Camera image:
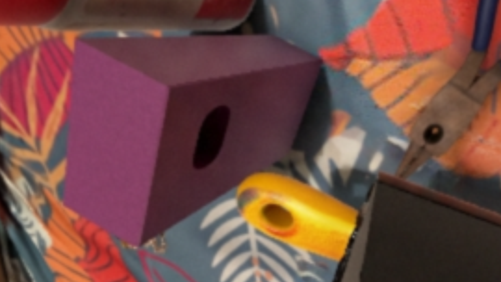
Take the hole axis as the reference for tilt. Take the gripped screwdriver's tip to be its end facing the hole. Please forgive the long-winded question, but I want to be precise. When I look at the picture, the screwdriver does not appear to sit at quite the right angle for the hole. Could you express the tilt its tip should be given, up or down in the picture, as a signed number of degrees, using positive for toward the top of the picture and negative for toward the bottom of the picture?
+5°

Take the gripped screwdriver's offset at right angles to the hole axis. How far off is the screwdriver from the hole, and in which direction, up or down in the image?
10 mm down

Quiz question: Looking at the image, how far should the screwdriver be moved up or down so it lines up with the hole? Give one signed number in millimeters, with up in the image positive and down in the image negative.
+10 mm

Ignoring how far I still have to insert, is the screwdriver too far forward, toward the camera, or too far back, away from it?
It's too far back.
